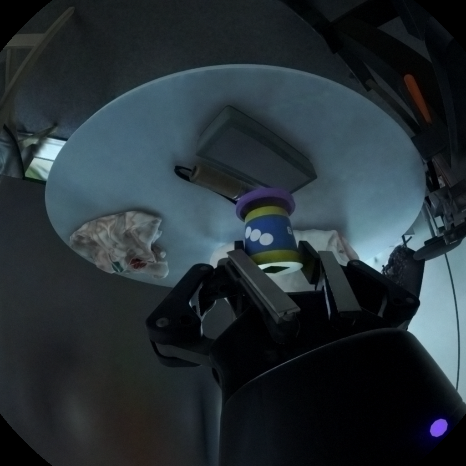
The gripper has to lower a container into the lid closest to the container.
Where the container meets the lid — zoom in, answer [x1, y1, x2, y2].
[220, 160, 330, 270]
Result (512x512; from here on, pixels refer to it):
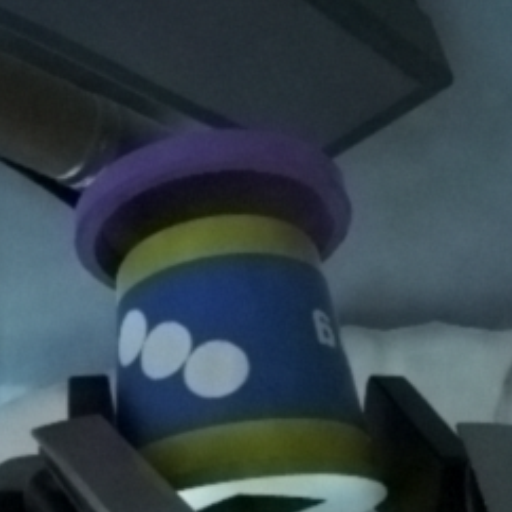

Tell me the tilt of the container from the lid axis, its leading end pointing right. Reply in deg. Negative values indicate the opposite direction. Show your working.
Leading end at x=216, y=265
30 mm back along its center line: x=236, y=418
If it were straight, that would be at x=234, y=416
The difference has a component of 1.8 px right
At about 5.73 px/mm, that's 1.8 / 5.73 = 0.3 mm
Its back end leans asin(0.3 / 30) = 1° that way, so its leading end points left
Final answer: -1

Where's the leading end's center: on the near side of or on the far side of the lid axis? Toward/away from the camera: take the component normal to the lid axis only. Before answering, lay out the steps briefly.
Leading end at x=216, y=265, lid at x=214, y=240
Gap along the axis ≈ 2.2 mm
Pushed straight in, it lands at x=215, y=255
Its miss has a component of 15.6 px to the far side
Scale that way ≈ 2.73 px/mm
Offset = 15.6 / 2.73 = 5.7 mm
Final answer: Far side

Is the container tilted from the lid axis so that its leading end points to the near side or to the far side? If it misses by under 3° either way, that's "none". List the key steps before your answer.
If it were straight, the container would be seen about 61° from end-on
It's seen about 62° from end-on
Its back end leans 62 - 61 = 1° to the far side, so its leading end points to the near side
Final answer: none

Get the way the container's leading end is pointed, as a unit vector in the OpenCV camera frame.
[-0.05, -0.91, 0.41]

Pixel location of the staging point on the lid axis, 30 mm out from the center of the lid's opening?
x=232, y=393
